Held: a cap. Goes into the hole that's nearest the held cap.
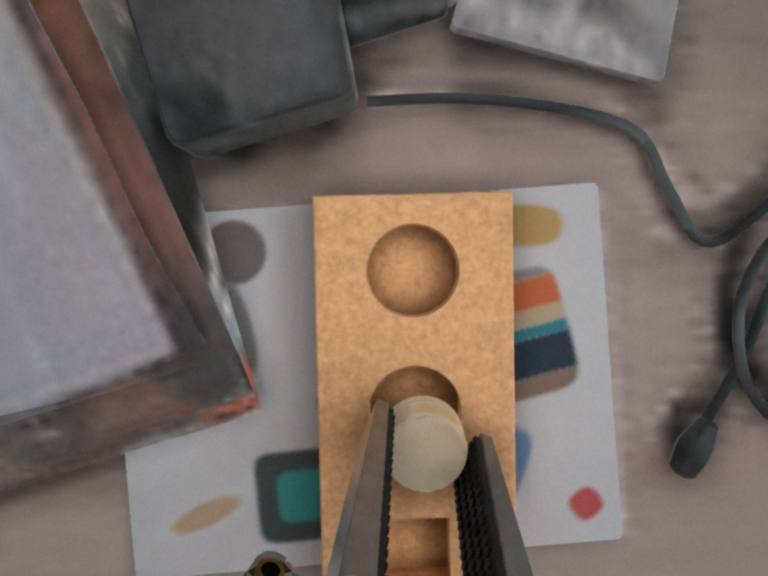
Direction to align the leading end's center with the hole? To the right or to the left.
left
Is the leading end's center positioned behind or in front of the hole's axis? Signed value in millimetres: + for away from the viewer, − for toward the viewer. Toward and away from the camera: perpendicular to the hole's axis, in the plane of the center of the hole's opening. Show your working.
Leading end at (421, 433), hole at (415, 411)
Gap along the axis ≈ 3.6 mm
Pushed straight in, it lands at (421, 430)
Its miss has a component of 19.6 px away from the viewer
Scale that way ≈ 2.63 px/mm
Offset = 19.6 / 2.63 = 7.5 mm
So: 7.5
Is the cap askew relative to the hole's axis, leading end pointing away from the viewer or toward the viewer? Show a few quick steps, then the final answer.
Leading end at (421, 433)
10 mm back along its center line: (424, 445)
If it were straight, that would be at (423, 442)
The difference has a component of 3.7 px away from the viewer
At about 2.8 px/mm, that's 3.7 / 2.8 = 1.3 mm
Its back end leans asin(1.3 / 10) = 7° that way, so its leading end points toward the viewer
So: toward
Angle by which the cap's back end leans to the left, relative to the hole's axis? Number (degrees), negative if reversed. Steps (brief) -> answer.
Leading end at (421, 433)
10 mm back along its center line: (424, 445)
If it were straight, that would be at (423, 442)
The difference has a component of 0.5 px to the right
At about 2.83 px/mm, that's 0.5 / 2.83 = 0.2 mm
Its back end leans asin(0.2 / 10) = 1° that way, so its leading end points to the left
So: -1
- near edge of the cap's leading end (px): (415, 395)
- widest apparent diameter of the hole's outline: 93 px
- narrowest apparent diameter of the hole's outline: 91 px
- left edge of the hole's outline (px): (369, 419)
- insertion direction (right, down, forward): [0.01, -0.04, 1.00]
